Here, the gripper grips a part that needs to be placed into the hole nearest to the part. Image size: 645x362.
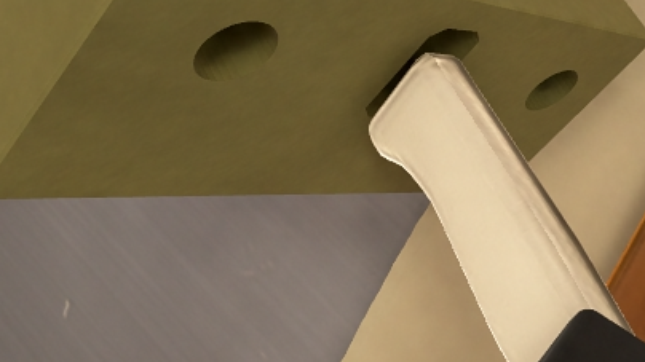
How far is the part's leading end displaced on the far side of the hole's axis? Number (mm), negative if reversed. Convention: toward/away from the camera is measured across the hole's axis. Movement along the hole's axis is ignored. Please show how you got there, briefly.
Leading end at (408, 88), hole at (422, 74)
Gap along the axis ≈ 2.0 mm
Pushed straight in, it lands at (403, 79)
Its miss has a component of 5.2 px toward the camera
Scale that way ≈ 2.71 px/mm
Offset = 5.2 / 2.71 = 1.9 mm
Answer: -1.9

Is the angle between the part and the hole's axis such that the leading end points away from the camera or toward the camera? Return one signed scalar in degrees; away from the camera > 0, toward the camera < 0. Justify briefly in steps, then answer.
If it were straight, the part would be seen about 61° from end-on
It's seen about 55° from end-on
Its rear end leans 61 - 55 = 6° toward the camera, so its leading end points away from the camera
Answer: 6

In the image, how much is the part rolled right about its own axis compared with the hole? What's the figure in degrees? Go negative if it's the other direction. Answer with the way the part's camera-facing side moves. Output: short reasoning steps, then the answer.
Across its leading end, its midline runs from (380, 125) to (439, 49)
Matched to the hole, that would run from (378, 125) to (441, 49)
So it's rolled about 3° left
Answer: -3

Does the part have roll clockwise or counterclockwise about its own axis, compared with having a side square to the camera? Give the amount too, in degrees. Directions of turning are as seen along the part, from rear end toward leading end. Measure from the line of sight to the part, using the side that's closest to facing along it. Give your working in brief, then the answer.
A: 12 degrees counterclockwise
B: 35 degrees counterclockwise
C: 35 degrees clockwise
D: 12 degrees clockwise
Across its leading end, its midline runs from (380, 125) to (439, 49)
Square to the camera, that would run from (361, 116) to (456, 60)
So it's rolled about 35° counterclockwise
Answer: B

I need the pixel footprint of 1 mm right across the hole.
5.5

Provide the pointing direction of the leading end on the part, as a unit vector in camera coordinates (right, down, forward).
[-0.47, -0.71, 0.52]

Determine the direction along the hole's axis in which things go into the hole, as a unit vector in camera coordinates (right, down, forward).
[-0.50, -0.76, 0.42]
